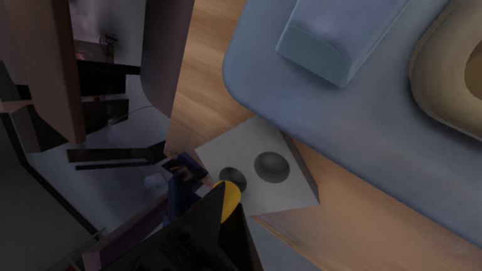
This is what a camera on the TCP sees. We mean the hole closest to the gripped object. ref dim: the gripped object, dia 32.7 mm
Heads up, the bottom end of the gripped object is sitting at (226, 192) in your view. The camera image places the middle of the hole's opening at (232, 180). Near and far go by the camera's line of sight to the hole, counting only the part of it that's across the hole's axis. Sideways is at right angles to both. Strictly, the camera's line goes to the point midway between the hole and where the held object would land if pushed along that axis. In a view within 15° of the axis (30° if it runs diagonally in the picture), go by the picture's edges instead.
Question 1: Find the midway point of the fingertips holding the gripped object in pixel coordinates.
(228, 196)
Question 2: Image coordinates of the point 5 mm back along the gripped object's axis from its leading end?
(225, 195)
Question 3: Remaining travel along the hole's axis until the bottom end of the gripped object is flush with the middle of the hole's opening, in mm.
7.4 mm
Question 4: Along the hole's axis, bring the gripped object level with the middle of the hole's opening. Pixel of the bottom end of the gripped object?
(229, 188)
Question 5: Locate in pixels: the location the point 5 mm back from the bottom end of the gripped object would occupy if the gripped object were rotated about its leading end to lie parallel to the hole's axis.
(224, 195)
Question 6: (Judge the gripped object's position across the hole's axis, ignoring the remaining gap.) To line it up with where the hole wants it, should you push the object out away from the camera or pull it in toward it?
Pull in
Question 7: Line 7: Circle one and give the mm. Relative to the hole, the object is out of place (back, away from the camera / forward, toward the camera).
Back, away from the camera, 12.0 mm
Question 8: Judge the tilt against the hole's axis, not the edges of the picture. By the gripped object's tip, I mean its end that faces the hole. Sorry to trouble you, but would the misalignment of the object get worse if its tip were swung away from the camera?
Yes
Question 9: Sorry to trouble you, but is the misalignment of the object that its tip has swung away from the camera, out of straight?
Yes
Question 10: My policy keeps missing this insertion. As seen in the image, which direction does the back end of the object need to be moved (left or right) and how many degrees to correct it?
Left, 9 degrees
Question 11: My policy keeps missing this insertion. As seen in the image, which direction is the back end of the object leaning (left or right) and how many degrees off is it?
Right, 9 degrees
